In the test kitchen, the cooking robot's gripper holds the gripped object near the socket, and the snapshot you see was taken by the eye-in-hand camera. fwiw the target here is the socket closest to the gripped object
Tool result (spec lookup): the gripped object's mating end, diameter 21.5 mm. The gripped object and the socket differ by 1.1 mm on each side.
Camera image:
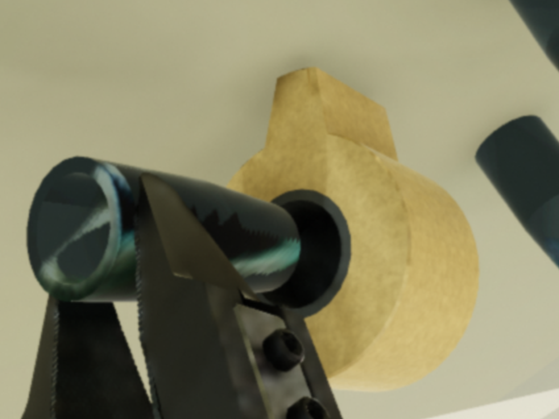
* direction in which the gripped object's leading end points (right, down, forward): [0.63, 0.12, 0.77]
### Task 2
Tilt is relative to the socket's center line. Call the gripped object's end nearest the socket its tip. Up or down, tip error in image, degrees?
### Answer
Up 6°
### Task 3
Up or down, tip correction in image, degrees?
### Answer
Down 6°
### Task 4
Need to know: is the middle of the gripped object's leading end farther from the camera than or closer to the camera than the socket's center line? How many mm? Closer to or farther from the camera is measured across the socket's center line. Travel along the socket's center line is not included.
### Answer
2 mm farther
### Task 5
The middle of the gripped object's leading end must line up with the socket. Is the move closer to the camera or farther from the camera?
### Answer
closer
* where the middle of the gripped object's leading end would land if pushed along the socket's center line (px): (285, 253)
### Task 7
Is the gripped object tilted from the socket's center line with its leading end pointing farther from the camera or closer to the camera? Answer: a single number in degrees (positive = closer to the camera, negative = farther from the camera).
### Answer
-2
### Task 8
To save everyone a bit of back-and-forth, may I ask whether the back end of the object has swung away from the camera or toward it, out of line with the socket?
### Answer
Toward
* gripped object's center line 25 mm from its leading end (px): (183, 239)
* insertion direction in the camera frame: [0.64, 0.23, 0.73]
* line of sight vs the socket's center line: 37 deg
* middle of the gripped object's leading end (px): (263, 247)
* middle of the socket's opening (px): (294, 253)
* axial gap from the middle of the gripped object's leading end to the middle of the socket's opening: 8 mm
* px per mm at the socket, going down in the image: 4.6
